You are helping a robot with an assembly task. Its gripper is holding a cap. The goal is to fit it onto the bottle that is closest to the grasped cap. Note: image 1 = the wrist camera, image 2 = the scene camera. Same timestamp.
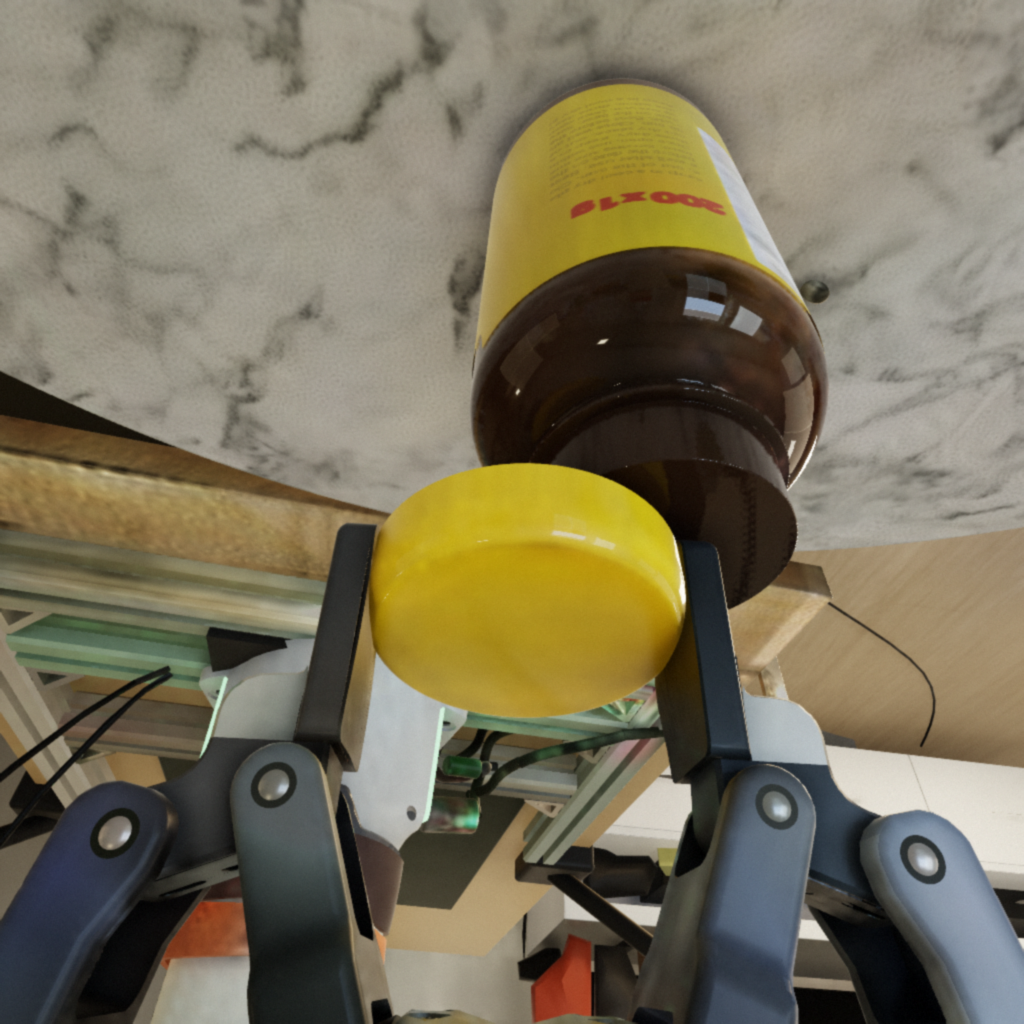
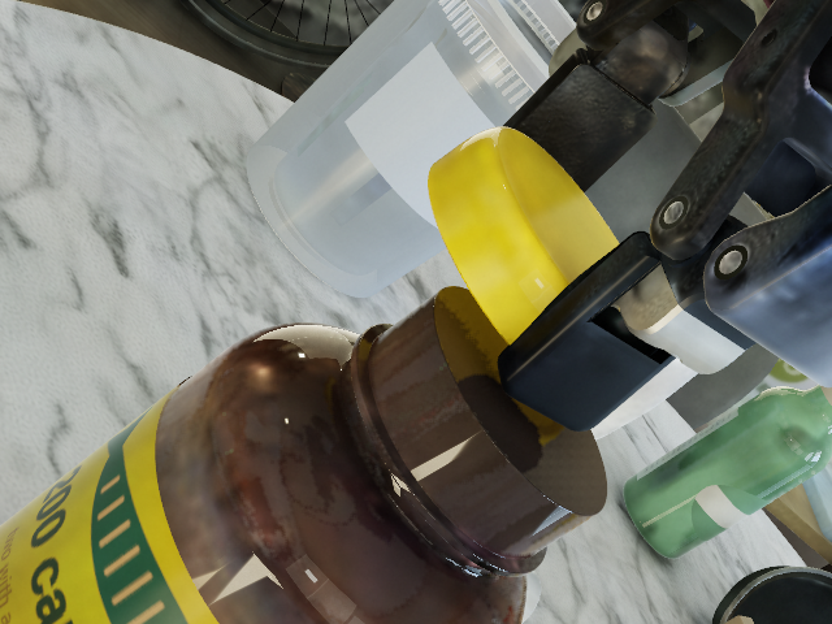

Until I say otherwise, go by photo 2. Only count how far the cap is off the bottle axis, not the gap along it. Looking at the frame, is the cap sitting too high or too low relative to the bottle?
Too high

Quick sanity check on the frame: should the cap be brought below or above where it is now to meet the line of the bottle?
Below

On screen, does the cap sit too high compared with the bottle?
Yes

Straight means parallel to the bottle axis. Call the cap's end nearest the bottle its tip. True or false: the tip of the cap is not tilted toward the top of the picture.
False

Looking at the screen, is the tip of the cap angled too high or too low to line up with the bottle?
Too high

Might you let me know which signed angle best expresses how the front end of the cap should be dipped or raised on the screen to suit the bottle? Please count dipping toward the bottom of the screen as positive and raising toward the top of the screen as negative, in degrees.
+2°

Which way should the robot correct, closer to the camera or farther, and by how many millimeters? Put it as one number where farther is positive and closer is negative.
-19.2 mm

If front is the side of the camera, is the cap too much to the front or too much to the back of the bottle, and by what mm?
Too much to the back, 19.2 mm.
